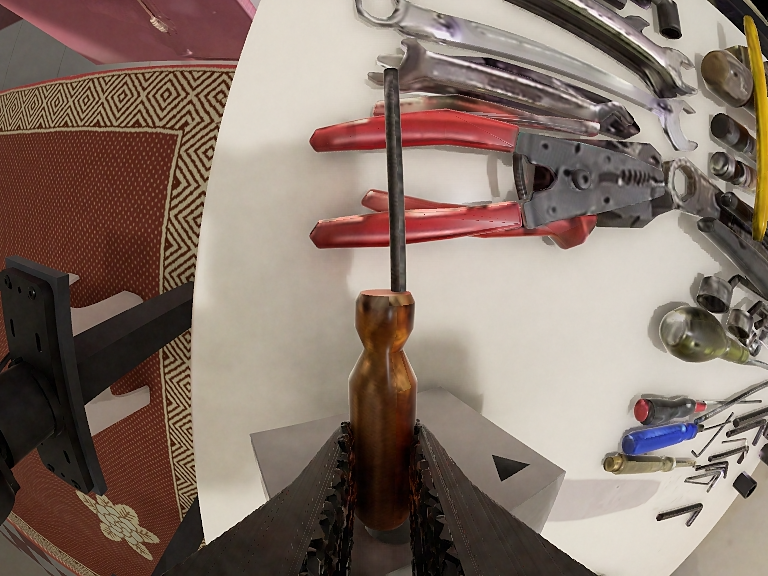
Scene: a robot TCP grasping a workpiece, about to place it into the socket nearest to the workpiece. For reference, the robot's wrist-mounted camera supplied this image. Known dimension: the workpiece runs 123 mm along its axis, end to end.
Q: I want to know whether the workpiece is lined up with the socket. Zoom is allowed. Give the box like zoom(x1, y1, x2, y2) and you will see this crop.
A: zoom(170, 236, 510, 576)
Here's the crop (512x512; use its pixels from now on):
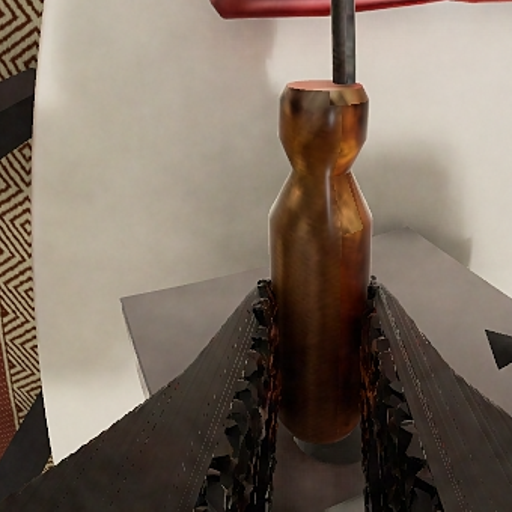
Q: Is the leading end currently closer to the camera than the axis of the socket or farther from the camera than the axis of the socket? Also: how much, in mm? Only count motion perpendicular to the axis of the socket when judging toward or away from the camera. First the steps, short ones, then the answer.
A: Leading end at [319, 419], socket at [338, 429]
Gap along the axis ≈ 3.7 mm
Pushed straight in, it lands at [319, 430]
Its miss has a component of 1.0 px closer to the camera
Scale that way ≈ 3.61 px/mm
Offset = 1.0 / 3.61 = 0.3 mm
Answer: closer, 0.3 mm
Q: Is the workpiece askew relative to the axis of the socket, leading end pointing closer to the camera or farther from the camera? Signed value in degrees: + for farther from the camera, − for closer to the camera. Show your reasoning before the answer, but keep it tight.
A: If it were straight, the workpiece would be seen about 40° from end-on
It's seen about 46° from end-on
Its back end leans 46 - 40 = 6° farther from the camera, so its leading end points closer to the camera
Answer: -6
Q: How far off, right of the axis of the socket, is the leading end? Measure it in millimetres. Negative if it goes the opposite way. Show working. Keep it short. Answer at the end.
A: Leading end at [319, 419], socket at [338, 429]
Gap along the axis ≈ 3.7 mm
Pushed straight in, it lands at [319, 430]
Its miss has a component of 18.8 px left
Scale that way ≈ 4.96 px/mm
Offset = 18.8 / 4.96 = 3.8 mm
Answer: -3.8
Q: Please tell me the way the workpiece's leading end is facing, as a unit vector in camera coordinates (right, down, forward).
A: [-0.01, 0.99, 0.12]
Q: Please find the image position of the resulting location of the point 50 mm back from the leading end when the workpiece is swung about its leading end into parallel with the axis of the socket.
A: [320, 202]
